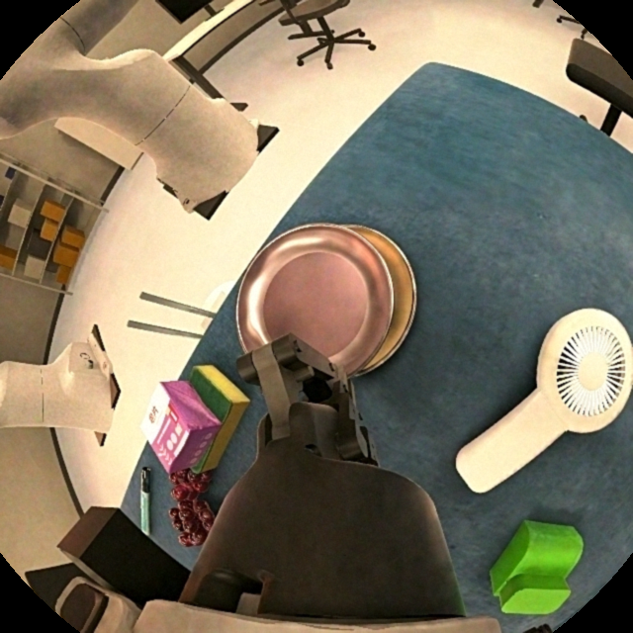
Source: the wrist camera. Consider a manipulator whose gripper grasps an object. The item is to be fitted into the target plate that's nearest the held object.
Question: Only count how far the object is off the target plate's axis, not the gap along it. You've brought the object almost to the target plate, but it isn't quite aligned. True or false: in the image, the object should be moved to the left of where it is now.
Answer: False
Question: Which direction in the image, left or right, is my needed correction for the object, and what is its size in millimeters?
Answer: Right, 16.4 mm
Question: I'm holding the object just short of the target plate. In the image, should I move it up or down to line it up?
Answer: up
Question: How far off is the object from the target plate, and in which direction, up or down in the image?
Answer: 7.4 mm down
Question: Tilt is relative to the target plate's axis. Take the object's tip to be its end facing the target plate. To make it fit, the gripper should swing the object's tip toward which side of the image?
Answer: Right
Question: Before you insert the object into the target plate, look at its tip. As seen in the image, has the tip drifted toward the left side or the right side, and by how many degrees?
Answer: The left side, 3 degrees
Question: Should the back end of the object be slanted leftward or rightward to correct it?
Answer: It should be slanted leftward.
